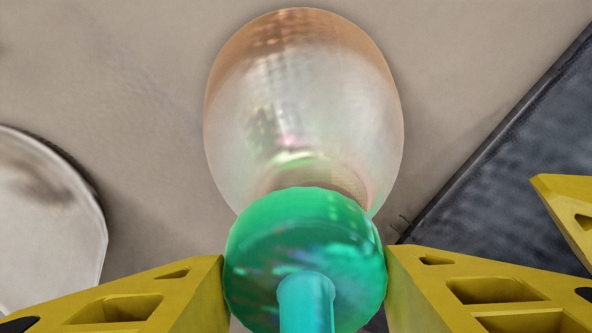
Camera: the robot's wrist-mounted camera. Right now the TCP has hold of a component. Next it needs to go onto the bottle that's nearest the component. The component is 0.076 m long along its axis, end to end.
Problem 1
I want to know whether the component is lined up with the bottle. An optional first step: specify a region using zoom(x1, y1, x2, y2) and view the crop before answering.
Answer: zoom(170, 73, 430, 333)
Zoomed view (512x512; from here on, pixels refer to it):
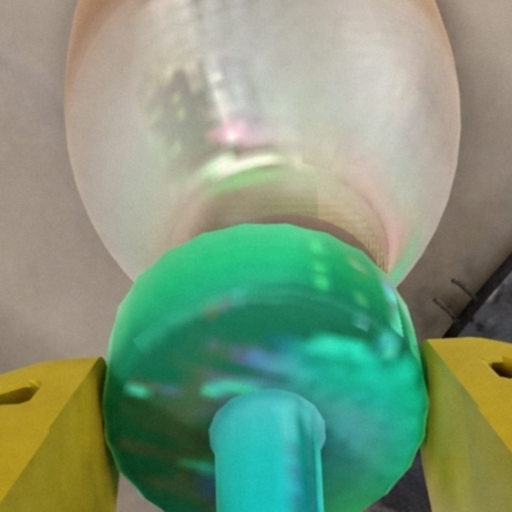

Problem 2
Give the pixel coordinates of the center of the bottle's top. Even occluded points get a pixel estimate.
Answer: (283, 302)

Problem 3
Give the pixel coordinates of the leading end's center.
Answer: (261, 350)

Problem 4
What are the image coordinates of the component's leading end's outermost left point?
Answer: (111, 364)

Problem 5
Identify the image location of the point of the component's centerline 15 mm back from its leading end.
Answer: (268, 449)

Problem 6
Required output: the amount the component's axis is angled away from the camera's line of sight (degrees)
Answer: 37

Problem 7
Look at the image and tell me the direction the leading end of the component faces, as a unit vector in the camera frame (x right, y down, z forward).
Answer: [-0.03, -0.46, 0.89]

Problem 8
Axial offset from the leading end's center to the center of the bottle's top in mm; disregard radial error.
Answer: 12.4 mm

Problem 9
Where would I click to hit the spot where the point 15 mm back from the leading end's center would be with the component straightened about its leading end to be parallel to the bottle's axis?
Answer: (269, 451)

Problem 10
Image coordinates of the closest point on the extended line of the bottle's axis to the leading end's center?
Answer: (290, 368)

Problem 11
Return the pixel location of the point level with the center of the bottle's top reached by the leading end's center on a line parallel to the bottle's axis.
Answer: (256, 285)

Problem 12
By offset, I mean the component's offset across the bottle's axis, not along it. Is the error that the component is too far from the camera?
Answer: No

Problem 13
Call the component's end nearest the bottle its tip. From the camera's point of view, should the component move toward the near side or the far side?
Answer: Toward the far side.

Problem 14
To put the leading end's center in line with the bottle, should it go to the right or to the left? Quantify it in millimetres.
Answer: 2.9 mm right

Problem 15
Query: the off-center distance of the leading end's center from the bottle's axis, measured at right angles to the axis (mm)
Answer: 4.0
